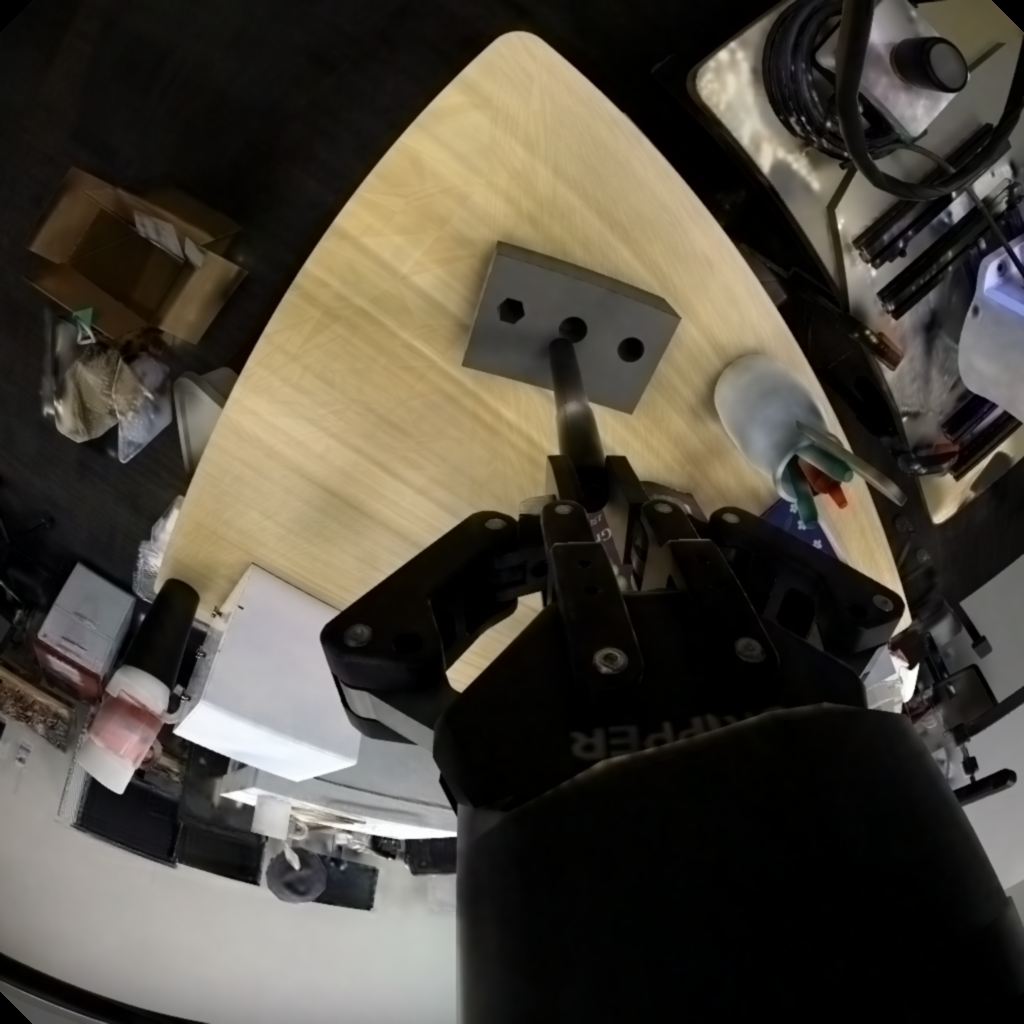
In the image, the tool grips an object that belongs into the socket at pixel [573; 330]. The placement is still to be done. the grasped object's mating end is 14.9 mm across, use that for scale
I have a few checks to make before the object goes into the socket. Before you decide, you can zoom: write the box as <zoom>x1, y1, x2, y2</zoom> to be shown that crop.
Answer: <zoom>510, 290, 620, 400</zoom>
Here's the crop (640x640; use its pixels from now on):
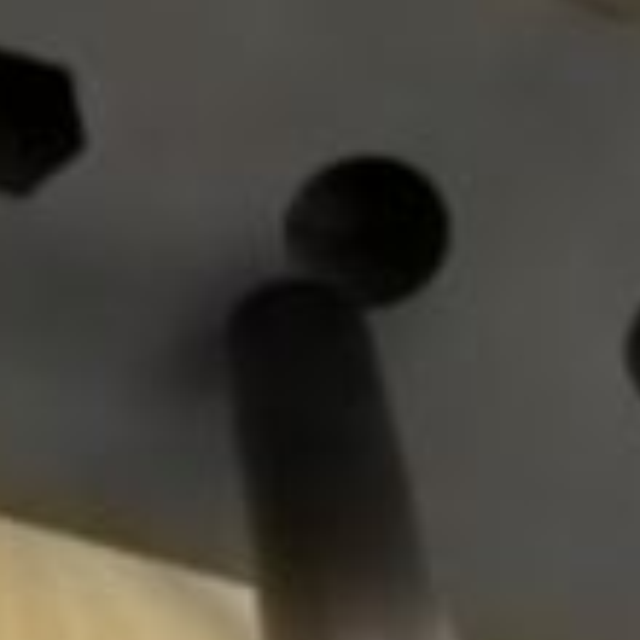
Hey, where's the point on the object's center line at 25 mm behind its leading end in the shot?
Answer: (317, 446)
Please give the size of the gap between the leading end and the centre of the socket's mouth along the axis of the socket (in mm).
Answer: 2.8 mm
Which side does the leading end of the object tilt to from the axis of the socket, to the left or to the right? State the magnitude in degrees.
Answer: Right, 1°
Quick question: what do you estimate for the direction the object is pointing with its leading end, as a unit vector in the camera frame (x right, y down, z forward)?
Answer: [0.01, -0.65, 0.76]
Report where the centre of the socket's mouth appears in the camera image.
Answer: (367, 233)
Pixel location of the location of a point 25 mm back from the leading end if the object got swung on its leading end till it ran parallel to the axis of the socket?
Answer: (323, 456)
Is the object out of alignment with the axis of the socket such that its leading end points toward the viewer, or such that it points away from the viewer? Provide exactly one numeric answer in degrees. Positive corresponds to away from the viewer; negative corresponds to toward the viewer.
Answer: 2
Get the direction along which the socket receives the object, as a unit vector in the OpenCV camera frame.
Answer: [-0.01, -0.68, 0.73]
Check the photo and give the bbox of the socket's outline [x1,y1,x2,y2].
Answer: [282, 155, 450, 309]
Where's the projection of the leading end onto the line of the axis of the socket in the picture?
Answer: (370, 244)
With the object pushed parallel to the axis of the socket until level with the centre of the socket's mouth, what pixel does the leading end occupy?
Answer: (293, 335)
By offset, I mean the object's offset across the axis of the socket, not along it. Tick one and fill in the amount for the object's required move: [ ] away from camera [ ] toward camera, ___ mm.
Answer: Toward camera, 8.6 mm
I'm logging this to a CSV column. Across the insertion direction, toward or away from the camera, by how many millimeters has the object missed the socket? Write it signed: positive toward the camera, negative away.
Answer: -8.6
